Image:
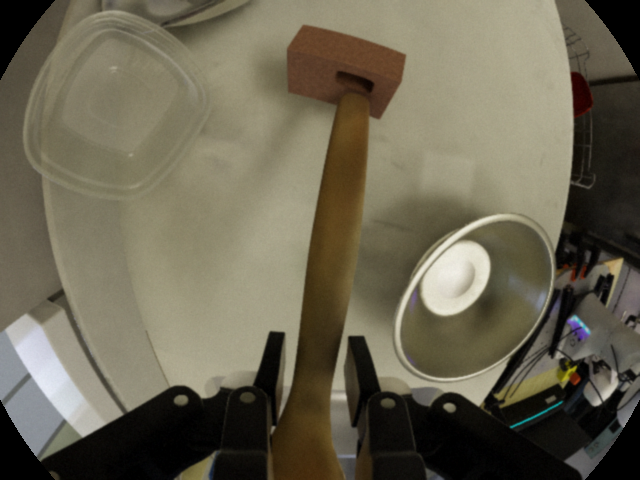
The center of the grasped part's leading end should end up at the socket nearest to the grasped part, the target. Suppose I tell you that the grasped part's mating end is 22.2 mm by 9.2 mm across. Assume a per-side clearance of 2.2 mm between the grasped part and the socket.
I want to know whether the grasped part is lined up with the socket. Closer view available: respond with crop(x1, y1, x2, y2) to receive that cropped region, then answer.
crop(260, 40, 440, 220)
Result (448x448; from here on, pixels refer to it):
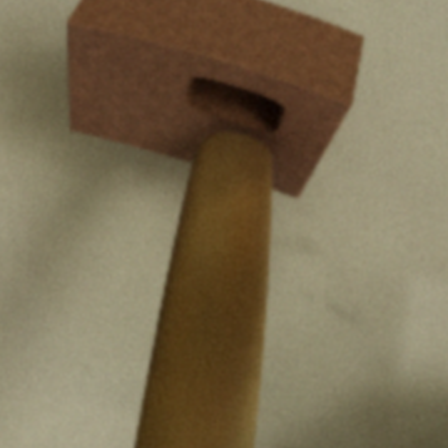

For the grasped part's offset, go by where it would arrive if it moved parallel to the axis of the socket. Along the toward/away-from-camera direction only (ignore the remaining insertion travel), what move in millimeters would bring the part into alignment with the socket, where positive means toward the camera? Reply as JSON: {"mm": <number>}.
{"mm": 12.4}

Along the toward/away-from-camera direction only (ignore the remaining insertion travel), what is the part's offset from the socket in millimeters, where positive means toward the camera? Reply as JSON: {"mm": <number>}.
{"mm": -12.4}

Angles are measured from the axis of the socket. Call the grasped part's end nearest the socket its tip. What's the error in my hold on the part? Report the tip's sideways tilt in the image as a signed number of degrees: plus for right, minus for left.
-7°

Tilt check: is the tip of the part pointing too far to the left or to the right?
left

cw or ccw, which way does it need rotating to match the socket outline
cw

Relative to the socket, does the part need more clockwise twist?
Yes.

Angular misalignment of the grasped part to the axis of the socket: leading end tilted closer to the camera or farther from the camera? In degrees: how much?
farther, 9°

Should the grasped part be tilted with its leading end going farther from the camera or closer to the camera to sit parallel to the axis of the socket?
closer

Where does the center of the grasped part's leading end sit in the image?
(235,144)

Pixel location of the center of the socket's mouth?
(233,104)

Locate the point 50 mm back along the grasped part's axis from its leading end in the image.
(217,280)

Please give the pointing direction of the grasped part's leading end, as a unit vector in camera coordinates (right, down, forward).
[0.16, -0.95, 0.27]

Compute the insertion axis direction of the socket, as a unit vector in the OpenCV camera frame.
[0.29, -0.95, 0.13]

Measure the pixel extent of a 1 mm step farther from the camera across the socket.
2.5

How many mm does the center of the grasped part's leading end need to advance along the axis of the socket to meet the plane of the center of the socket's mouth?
3.6 mm

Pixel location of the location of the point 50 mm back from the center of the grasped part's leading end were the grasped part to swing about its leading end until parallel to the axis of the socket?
(188,290)

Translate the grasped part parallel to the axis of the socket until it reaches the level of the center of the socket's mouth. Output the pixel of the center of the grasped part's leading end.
(237,136)
